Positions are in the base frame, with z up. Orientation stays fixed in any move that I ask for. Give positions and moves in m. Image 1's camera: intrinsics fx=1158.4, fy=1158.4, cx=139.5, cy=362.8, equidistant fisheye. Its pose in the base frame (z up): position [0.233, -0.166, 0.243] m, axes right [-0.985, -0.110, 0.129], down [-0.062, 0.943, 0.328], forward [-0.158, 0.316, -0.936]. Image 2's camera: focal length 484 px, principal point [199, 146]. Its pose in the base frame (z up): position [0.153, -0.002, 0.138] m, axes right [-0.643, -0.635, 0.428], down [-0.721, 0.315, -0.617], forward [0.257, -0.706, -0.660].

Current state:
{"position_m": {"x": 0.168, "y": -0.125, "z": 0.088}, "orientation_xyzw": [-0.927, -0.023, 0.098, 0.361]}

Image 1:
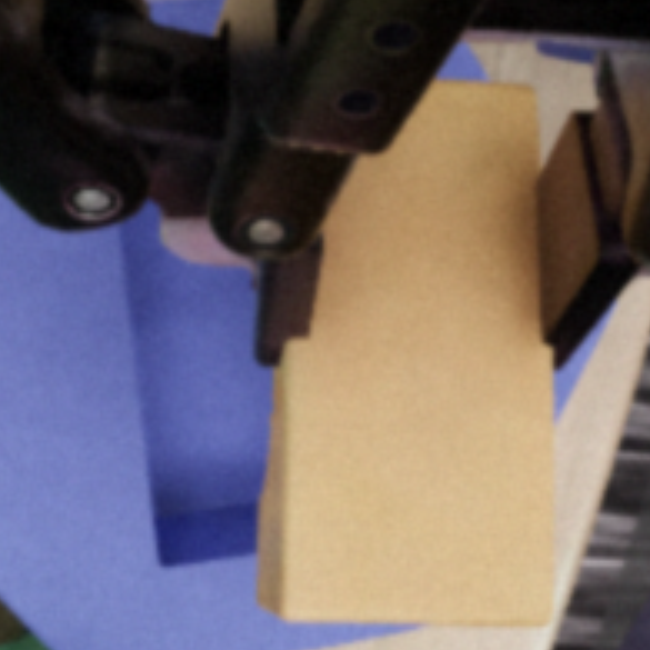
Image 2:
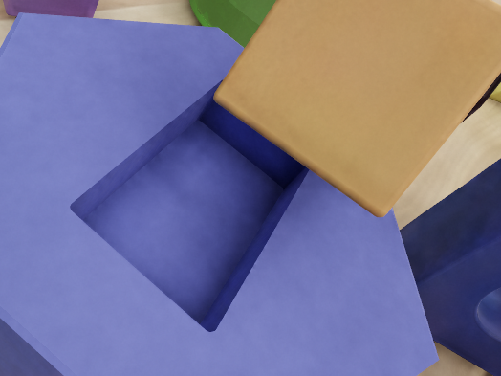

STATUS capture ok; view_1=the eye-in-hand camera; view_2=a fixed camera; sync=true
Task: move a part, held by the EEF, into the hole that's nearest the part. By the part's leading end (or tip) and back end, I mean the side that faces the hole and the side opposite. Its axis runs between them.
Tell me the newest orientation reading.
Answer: [-0.927, -0.023, 0.098, 0.361]

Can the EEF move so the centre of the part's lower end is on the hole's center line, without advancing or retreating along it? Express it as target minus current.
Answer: {"x": 0.015, "y": 0.006, "z": 0.000}

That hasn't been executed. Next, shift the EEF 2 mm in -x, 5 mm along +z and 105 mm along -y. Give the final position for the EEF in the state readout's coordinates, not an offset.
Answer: {"x": 0.166, "y": -0.230, "z": 0.093}
